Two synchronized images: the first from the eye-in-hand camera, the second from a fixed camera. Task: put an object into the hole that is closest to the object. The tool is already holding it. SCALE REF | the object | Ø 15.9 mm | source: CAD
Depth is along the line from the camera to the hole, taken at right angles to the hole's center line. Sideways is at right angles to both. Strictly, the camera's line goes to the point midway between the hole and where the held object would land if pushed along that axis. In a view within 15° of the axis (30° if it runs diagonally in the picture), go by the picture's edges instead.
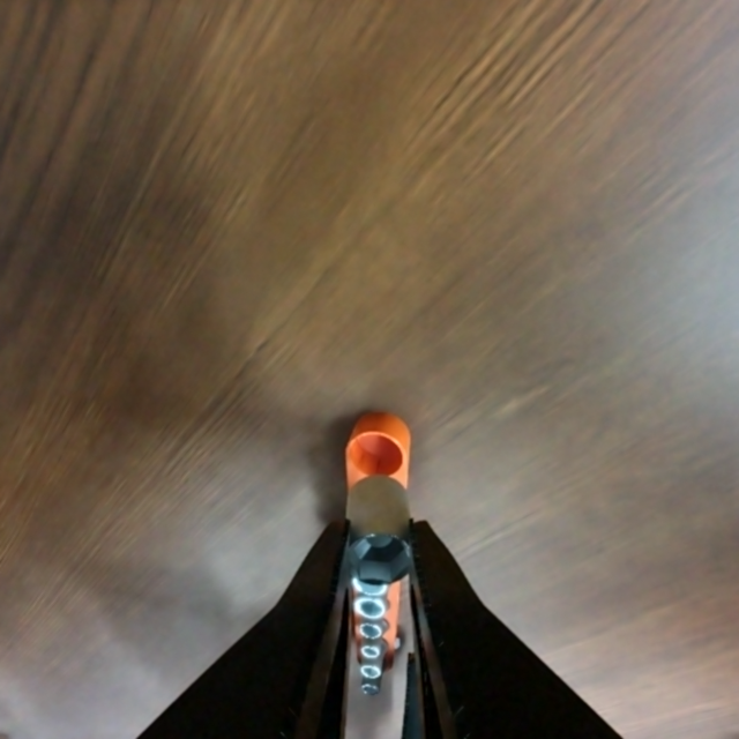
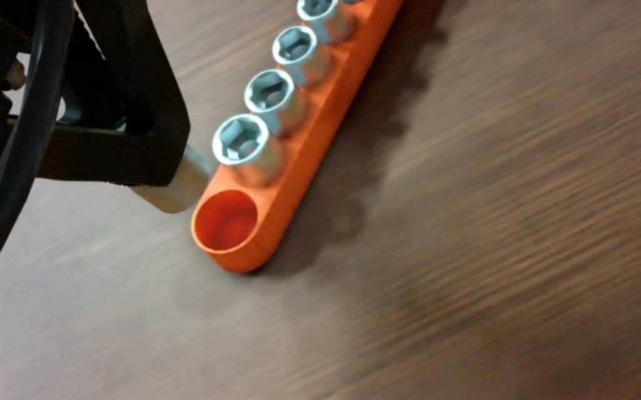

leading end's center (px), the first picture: [377, 498]
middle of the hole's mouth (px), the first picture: [376, 456]
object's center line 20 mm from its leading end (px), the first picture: [379, 558]
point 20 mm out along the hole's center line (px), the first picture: [363, 504]
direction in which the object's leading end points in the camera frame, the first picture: [0.00, -0.37, 0.93]
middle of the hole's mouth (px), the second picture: [225, 219]
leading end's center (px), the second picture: [182, 183]
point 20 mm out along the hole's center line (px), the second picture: [191, 180]
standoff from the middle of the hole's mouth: 17.7 mm
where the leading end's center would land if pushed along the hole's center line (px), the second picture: [213, 217]
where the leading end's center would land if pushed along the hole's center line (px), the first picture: [387, 456]
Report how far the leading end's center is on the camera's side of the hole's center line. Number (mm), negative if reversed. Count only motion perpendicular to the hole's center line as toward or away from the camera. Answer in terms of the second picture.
-2.9
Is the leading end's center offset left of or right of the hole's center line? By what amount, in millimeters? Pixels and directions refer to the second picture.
left, 1.9 mm
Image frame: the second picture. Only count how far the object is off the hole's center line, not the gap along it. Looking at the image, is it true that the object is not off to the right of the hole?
Yes
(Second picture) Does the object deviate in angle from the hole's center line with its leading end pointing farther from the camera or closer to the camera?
closer
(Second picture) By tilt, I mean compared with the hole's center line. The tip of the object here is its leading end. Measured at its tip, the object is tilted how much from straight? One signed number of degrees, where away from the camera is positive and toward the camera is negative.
-7°
